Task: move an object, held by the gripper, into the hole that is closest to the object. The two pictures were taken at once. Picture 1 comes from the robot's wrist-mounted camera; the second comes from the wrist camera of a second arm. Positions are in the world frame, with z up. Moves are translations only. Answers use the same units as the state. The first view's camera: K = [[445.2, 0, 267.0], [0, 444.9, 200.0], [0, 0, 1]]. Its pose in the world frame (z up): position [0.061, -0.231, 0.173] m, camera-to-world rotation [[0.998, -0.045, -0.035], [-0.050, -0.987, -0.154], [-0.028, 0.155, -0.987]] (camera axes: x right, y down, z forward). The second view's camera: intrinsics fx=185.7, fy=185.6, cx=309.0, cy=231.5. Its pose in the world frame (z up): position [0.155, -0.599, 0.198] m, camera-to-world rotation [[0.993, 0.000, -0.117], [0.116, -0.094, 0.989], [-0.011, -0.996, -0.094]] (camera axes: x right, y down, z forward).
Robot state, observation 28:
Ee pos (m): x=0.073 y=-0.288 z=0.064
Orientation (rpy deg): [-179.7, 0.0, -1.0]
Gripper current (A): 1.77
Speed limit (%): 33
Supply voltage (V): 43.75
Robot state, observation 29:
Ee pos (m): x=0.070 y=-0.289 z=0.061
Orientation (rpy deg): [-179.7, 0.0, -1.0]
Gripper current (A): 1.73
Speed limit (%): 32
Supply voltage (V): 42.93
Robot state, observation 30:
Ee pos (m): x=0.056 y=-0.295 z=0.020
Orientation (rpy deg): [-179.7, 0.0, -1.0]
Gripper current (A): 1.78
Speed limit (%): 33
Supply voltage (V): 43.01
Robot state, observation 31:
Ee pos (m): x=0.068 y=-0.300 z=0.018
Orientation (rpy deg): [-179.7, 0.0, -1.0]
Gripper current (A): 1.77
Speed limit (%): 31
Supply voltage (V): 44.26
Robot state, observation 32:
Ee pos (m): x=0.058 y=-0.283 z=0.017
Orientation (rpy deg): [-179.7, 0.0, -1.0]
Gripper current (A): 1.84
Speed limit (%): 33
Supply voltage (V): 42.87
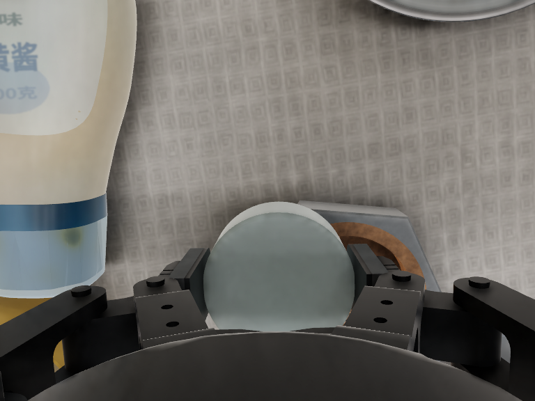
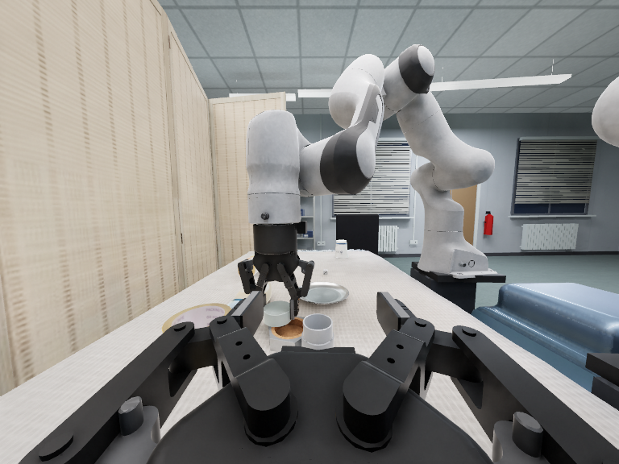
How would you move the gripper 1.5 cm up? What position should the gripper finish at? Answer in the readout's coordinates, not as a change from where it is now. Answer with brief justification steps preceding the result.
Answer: Now at x=0.058 y=-0.283 z=0.017
Move by x=0.000 y=0.000 z=0.015
x: 0.058 + 0.000 = 0.058
y: -0.283 + 0.000 = -0.283
z: 0.017 + 0.015 = 0.032
Answer: x=0.058 y=-0.283 z=0.032
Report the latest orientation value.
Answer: [-179.7, 0.0, -1.0]
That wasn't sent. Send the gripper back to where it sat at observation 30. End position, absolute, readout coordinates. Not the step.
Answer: x=0.056 y=-0.295 z=0.020
